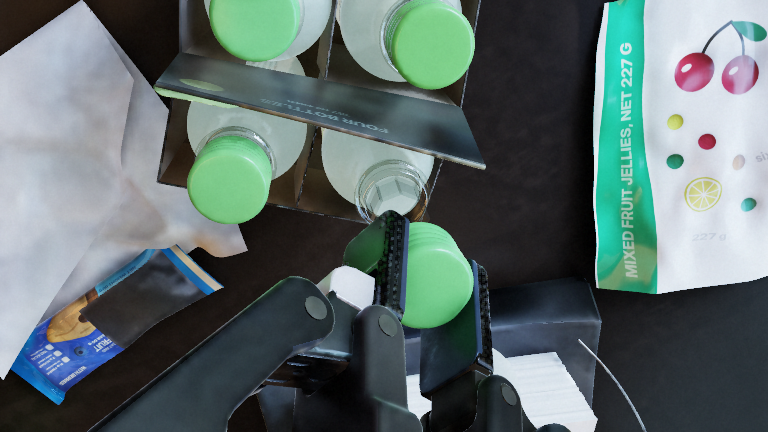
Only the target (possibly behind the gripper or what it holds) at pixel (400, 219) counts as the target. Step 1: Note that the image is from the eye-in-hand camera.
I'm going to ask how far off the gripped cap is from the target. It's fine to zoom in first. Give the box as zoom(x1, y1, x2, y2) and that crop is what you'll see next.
zoom(320, 170, 480, 330)
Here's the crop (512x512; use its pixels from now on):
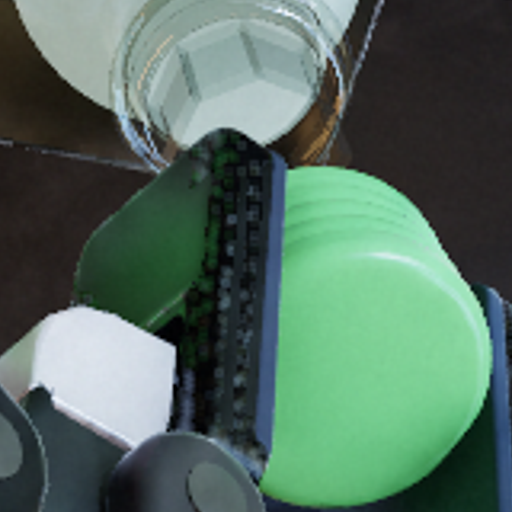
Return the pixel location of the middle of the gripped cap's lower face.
[301, 290]
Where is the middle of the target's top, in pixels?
[256, 157]
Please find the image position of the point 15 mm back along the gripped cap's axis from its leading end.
[342, 370]
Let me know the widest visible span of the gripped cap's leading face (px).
281 px
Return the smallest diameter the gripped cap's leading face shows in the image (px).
243 px
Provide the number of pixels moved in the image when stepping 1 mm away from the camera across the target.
8.7
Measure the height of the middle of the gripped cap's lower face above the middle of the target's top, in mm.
30.7 mm
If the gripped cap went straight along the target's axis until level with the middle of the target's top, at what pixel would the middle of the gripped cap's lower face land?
[256, 154]
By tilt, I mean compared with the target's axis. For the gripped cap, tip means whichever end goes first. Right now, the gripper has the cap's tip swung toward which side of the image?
Left
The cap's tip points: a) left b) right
a
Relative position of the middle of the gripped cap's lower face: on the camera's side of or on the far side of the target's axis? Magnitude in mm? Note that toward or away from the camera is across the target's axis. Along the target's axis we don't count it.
Camera's side, 0.3 mm
